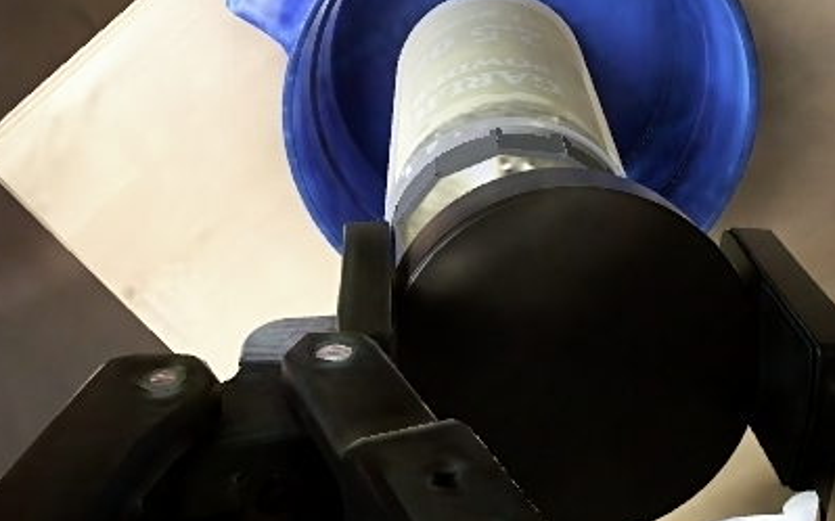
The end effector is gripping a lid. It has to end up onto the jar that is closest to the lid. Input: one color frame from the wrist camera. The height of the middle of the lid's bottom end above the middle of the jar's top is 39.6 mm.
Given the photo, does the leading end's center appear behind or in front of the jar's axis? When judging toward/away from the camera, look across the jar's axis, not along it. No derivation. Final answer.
in front
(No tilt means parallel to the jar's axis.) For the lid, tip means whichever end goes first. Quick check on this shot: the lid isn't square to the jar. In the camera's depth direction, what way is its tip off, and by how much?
Away from the camera, 11.1°
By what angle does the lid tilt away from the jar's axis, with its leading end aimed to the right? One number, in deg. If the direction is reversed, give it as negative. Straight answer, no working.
-5.6
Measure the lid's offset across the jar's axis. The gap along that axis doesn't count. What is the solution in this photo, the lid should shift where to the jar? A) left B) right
A
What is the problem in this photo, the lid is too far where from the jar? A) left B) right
B
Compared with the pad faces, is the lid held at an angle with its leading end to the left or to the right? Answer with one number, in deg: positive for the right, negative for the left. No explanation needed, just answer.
-0.1
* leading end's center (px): (556, 337)
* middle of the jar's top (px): (514, 264)
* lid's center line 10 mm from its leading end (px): (569, 361)
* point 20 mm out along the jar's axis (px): (524, 319)
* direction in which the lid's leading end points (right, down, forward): [0.00, -0.22, 0.97]
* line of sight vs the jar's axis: 28.1°
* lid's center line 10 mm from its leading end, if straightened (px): (565, 375)
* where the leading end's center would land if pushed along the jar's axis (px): (531, 221)
